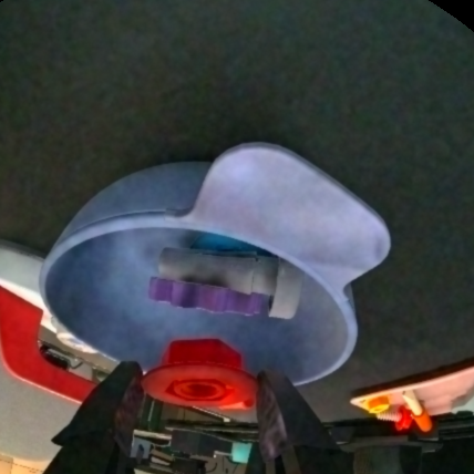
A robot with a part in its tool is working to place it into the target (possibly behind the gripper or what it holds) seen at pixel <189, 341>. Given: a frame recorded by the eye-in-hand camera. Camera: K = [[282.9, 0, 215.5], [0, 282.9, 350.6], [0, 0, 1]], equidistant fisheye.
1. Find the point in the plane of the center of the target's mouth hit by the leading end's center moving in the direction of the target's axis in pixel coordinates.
(205, 332)

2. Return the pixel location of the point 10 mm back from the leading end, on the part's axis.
(199, 384)

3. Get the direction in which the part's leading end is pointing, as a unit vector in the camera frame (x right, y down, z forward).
[0.01, -0.89, 0.46]

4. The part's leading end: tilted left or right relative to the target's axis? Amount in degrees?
Left, 8°

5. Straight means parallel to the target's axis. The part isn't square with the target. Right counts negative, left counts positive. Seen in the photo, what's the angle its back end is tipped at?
-8°

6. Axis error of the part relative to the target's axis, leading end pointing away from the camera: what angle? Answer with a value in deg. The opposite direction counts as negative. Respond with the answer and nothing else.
7

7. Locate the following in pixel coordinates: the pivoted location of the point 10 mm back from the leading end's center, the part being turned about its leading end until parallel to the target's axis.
(195, 385)

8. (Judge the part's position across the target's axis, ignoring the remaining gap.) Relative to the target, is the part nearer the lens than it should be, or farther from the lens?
Nearer

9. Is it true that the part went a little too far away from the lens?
No

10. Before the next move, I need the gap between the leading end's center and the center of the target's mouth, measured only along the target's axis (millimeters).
9 mm

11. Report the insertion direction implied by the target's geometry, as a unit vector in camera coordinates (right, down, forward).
[0.16, -0.91, 0.38]

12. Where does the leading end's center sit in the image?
(200, 356)
